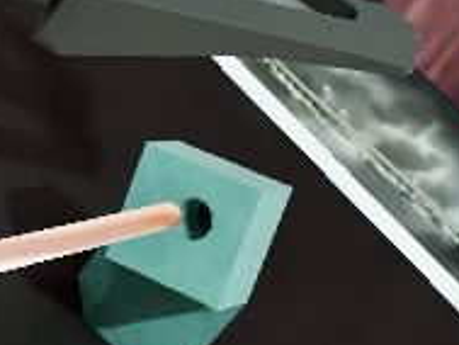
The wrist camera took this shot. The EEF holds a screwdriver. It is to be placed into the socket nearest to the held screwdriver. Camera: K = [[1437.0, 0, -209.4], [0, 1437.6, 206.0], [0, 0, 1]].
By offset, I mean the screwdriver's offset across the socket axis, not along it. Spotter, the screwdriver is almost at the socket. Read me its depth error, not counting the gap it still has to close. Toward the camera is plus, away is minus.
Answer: -3.4 mm
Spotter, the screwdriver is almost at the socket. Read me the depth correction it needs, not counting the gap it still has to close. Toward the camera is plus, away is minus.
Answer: +3.4 mm
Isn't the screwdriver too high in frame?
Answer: Yes
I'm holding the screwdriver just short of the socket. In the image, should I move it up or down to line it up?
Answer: down
